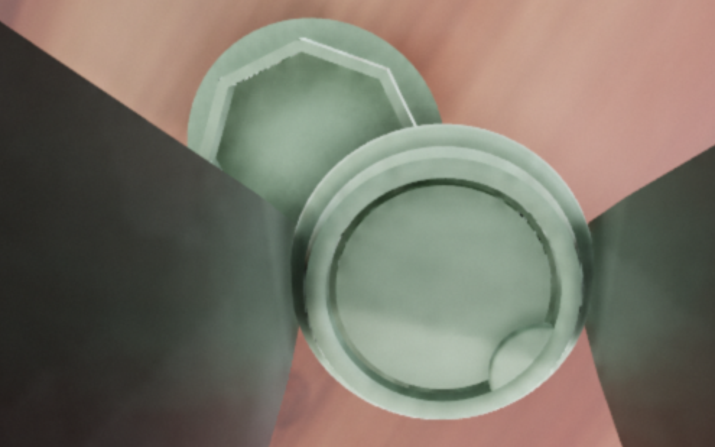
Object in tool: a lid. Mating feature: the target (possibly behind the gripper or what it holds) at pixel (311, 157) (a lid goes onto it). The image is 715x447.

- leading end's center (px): (442, 274)
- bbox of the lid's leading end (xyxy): [291, 124, 592, 410]
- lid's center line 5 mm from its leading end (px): (443, 288)
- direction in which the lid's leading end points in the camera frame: [-0.03, -0.26, 0.97]
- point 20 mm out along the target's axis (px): (281, 193)
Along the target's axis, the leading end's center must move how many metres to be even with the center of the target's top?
Unclear when looking along the axis: probably 0.0050 to 0.0160 m. A look from the side would help.
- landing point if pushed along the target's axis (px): (442, 240)
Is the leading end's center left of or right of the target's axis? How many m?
right, 0.0173 m
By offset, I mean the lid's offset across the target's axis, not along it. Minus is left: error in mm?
17.3 mm
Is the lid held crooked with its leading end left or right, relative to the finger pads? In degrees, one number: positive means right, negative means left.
0
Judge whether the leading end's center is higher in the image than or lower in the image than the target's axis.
lower
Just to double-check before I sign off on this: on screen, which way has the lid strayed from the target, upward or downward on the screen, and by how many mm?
Downward, 11.5 mm
